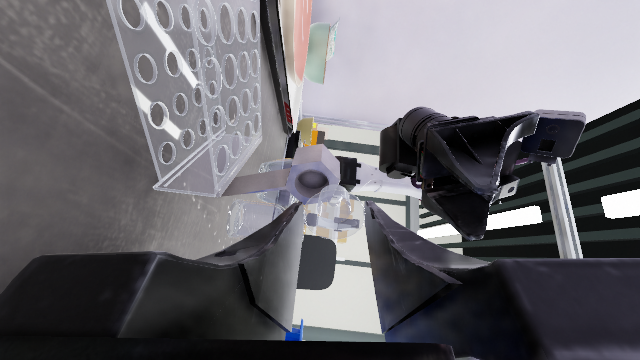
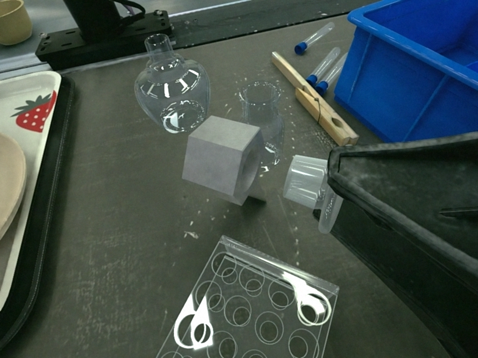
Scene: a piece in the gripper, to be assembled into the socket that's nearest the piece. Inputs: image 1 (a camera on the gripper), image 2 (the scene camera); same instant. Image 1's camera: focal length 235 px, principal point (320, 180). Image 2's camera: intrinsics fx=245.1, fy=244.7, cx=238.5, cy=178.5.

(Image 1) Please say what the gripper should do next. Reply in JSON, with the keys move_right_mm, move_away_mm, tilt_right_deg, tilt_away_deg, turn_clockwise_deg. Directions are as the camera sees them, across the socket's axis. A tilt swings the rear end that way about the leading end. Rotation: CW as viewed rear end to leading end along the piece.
{"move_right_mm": -17.0, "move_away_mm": 8.1, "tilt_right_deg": -1, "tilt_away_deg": 0, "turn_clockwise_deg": 0}
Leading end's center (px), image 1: (333, 196)
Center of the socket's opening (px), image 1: (311, 184)
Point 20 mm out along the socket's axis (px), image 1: (309, 199)
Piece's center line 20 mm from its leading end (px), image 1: (334, 215)
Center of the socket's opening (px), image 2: (250, 168)
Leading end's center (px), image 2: (290, 176)
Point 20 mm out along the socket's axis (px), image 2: (285, 179)
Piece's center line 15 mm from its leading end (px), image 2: (323, 185)
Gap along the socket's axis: 24 mm
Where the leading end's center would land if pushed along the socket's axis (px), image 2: (241, 161)
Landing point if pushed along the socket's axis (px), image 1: (333, 177)
